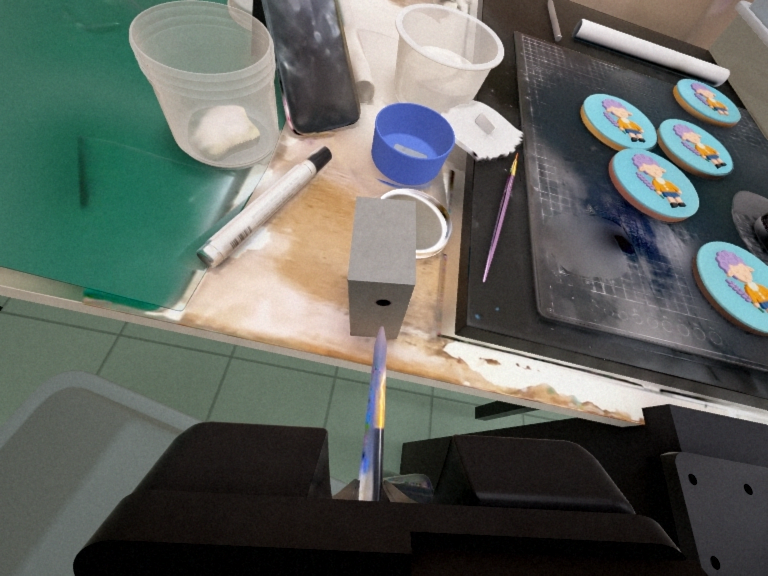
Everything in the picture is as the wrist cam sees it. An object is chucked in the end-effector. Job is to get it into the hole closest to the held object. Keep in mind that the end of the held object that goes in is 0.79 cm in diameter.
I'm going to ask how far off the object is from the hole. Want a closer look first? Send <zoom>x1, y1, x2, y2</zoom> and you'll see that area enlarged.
<zoom>340, 270, 470, 400</zoom>
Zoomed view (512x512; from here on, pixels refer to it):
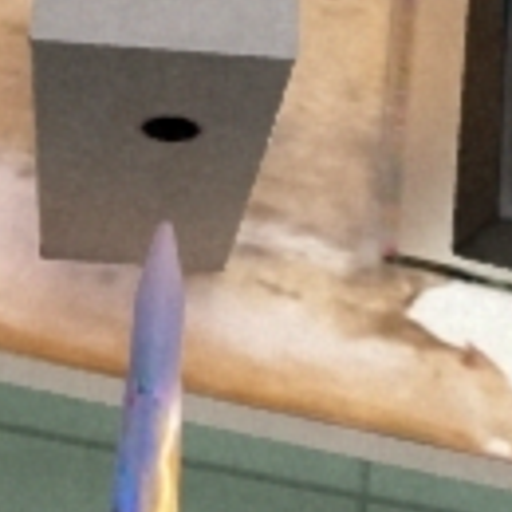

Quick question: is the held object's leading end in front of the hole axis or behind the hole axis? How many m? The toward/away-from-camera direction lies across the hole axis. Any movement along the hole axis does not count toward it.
0.005 m in front

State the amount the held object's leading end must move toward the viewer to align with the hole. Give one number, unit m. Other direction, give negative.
-0.005
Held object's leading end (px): (165, 224)
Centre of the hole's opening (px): (170, 129)
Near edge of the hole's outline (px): (171, 116)
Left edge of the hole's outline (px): (140, 127)
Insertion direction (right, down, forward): [0.04, -0.88, 0.47]
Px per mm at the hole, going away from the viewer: 3.0
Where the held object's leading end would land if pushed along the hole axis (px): (170, 115)
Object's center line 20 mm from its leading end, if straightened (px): (157, 371)
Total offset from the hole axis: 0.005 m
